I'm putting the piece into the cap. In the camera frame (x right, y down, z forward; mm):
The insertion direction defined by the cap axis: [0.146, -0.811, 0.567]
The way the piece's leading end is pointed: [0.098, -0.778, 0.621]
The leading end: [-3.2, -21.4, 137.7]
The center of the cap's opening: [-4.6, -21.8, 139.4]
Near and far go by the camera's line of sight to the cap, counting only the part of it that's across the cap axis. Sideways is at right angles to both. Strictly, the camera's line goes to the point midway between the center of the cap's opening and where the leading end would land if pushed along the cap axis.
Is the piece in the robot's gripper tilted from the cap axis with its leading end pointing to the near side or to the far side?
far side

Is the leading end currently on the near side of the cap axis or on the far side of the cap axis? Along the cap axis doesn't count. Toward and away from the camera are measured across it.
near side

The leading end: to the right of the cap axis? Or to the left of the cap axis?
right

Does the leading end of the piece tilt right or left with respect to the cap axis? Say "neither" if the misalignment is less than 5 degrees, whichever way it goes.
neither
